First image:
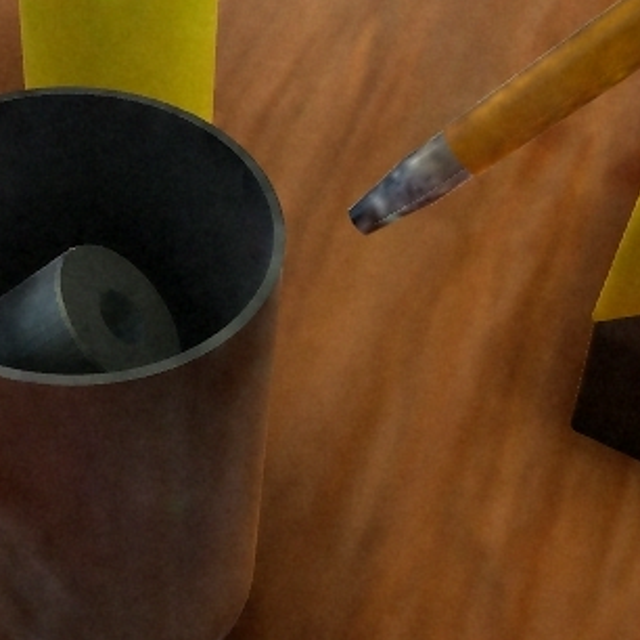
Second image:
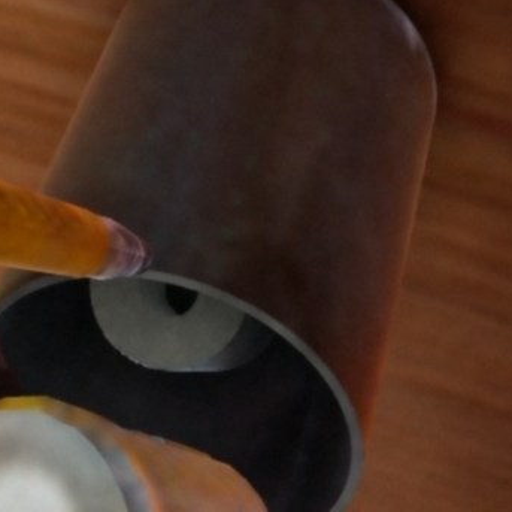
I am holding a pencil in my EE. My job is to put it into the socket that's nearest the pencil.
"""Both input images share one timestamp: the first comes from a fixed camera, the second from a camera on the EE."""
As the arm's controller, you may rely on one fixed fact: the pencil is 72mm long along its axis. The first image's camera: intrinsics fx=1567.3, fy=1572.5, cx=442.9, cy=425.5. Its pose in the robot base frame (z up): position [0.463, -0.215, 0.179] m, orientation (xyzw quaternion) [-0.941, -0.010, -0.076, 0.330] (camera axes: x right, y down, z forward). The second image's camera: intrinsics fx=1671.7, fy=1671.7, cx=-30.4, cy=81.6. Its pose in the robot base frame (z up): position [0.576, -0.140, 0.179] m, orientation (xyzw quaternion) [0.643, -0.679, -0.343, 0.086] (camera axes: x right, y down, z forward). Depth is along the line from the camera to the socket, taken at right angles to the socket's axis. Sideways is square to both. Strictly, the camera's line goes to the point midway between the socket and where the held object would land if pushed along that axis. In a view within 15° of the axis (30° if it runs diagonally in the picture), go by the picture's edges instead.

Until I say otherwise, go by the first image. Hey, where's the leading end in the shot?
[358, 222]
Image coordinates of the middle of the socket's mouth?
[122, 317]
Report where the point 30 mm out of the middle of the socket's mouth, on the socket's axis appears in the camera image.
[328, 183]
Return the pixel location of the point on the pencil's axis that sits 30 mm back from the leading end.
[607, 50]
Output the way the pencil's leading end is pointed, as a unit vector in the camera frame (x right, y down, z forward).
[-0.80, 0.49, 0.35]
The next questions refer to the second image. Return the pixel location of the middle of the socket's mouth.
[168, 285]
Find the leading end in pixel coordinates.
[136, 256]
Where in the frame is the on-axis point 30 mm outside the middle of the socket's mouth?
[79, 270]
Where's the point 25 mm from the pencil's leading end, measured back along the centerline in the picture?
[14, 228]
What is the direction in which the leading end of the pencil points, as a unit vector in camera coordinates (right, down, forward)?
[0.47, 0.18, 0.87]
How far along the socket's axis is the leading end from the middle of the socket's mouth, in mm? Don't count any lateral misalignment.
32 mm
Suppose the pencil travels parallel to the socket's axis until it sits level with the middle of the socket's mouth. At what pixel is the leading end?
[223, 275]
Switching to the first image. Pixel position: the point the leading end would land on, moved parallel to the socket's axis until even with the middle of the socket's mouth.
[130, 366]
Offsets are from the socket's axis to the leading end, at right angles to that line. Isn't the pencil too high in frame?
No
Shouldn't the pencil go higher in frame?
Yes
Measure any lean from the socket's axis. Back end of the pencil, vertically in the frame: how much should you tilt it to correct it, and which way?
2.2°, down
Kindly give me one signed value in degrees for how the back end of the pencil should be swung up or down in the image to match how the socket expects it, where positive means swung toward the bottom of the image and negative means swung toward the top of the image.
+2.2°
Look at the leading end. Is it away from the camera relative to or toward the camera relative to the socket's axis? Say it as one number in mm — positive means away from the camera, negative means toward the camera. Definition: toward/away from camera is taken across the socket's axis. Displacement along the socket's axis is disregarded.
-4
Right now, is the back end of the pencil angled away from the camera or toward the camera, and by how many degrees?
Away from the camera, 4.9 degrees
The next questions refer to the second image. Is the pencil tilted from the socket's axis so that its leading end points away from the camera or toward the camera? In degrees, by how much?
Toward, 5.3 degrees
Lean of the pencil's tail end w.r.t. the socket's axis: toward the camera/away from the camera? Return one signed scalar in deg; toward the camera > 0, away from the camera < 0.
-5.3
